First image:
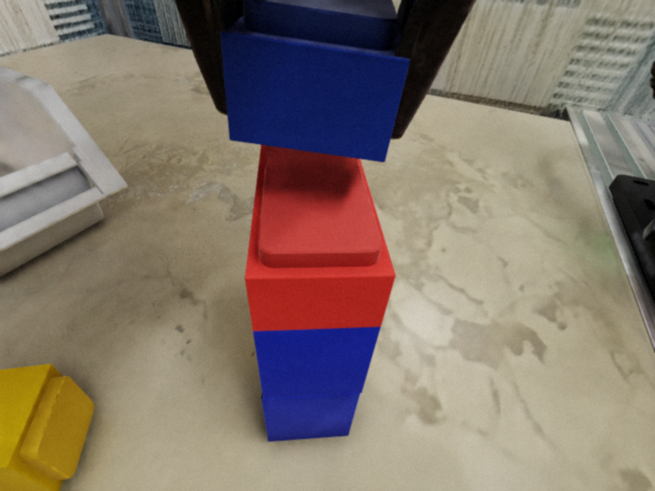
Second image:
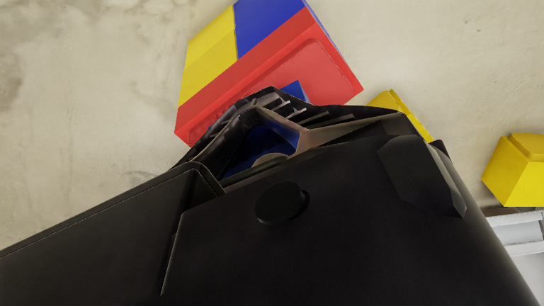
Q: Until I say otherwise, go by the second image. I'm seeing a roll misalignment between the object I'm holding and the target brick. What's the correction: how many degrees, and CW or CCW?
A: 10° CCW
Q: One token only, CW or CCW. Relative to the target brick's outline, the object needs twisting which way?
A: CCW
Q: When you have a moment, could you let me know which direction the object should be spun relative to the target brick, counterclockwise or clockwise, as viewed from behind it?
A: Counterclockwise
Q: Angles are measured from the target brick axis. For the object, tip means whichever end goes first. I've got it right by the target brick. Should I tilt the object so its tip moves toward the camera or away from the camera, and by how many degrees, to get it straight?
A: Tip toward the camera, 3°
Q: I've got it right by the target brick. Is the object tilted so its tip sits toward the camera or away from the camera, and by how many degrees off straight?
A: Tip away from the camera, 3°
